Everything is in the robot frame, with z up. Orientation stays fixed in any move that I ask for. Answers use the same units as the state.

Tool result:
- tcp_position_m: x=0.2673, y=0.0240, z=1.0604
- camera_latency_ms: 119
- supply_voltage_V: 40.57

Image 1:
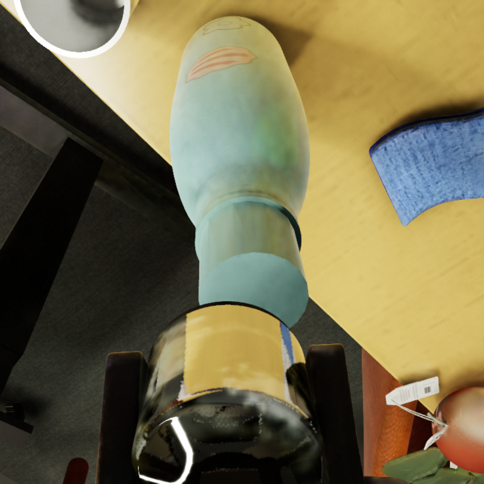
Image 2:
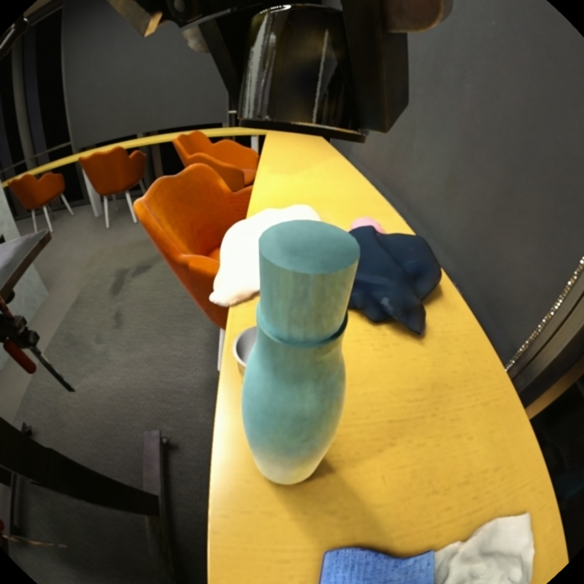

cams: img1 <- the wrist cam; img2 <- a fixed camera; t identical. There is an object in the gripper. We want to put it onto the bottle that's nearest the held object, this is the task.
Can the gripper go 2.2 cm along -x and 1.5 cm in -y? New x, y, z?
x=0.2453, y=0.0090, z=1.0604

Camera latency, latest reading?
119 ms

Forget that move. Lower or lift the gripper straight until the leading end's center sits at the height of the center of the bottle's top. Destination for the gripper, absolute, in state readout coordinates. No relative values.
x=0.2673, y=0.0240, z=1.0284
